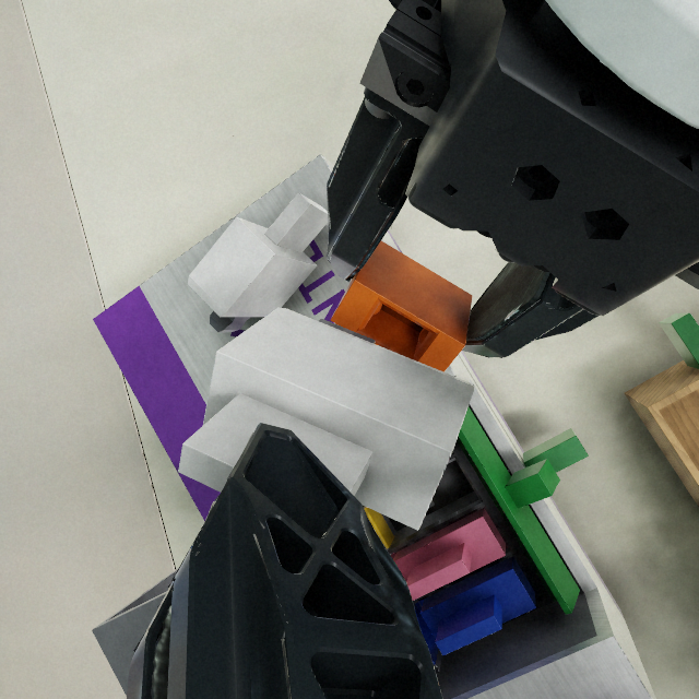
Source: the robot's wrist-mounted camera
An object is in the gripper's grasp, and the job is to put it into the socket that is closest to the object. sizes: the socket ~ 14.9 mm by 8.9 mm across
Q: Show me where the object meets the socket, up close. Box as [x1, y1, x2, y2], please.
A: [160, 190, 470, 500]
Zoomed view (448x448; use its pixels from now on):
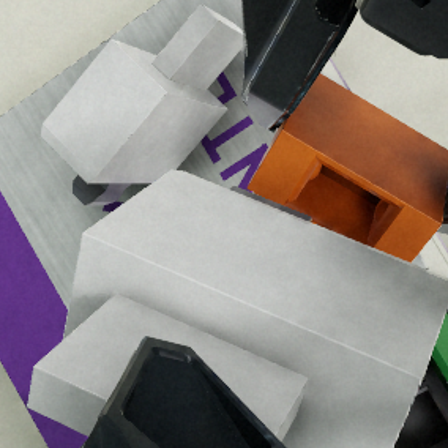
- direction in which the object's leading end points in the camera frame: [0.33, -0.37, 0.87]
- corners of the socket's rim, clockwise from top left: (316, 160), (397, 207), (367, 247), (289, 203)
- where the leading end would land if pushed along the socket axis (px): (286, 182)

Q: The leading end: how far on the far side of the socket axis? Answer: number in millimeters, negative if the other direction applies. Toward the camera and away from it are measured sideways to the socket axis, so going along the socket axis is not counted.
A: 0
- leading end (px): (272, 215)

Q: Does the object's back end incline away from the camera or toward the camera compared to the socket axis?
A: toward

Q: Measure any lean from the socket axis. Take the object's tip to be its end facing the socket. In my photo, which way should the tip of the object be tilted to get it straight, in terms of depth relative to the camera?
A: Toward the camera
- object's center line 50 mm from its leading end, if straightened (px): (174, 438)

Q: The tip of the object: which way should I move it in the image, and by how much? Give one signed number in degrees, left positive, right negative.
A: 9°

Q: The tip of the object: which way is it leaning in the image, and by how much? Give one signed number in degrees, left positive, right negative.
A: -9°
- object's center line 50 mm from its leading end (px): (126, 370)
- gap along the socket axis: 11 mm

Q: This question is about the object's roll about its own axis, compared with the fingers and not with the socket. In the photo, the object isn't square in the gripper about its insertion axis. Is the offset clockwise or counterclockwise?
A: Counterclockwise

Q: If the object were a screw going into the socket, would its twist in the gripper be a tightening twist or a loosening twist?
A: It would be a loosening twist of 13 degrees.

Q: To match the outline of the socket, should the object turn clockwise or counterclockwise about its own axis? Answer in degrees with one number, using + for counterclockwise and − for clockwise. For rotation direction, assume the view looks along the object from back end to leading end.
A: -14

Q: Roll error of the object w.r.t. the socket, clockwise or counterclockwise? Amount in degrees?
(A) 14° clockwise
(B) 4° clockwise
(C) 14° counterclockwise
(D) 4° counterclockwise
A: C
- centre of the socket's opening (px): (342, 205)
